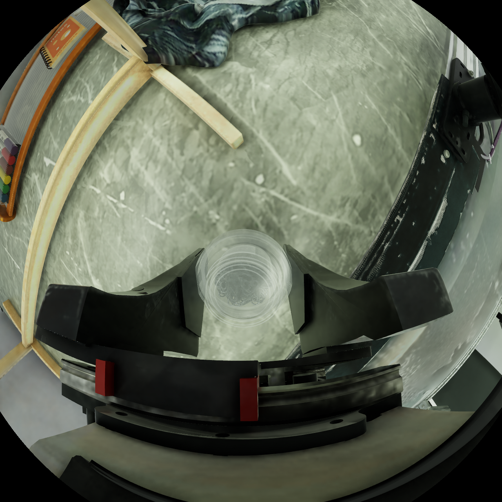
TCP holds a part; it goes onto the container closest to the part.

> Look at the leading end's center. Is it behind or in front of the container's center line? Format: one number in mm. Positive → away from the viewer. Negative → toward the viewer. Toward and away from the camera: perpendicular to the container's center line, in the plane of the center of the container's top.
-21.8

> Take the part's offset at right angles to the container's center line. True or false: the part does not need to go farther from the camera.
False

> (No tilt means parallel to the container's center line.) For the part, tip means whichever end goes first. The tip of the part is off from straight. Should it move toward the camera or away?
away

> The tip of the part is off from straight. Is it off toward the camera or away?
toward

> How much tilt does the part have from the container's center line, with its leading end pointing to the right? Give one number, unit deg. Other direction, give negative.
-1

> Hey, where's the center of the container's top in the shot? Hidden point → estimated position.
[242, 295]

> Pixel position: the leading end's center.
[243, 273]

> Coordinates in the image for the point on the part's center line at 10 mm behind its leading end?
[243, 280]

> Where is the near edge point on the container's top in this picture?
[245, 264]

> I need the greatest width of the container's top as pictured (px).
66

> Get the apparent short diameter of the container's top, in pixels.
58

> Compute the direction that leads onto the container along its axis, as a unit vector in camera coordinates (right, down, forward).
[0.01, -0.27, 0.96]

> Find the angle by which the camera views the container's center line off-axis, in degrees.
29

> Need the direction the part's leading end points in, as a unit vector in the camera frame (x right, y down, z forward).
[0.00, -0.33, 0.94]

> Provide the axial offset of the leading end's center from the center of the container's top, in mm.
10.8

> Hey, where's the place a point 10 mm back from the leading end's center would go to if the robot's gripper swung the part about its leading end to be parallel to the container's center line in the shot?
[243, 280]

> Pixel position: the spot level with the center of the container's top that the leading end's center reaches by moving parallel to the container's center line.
[244, 267]
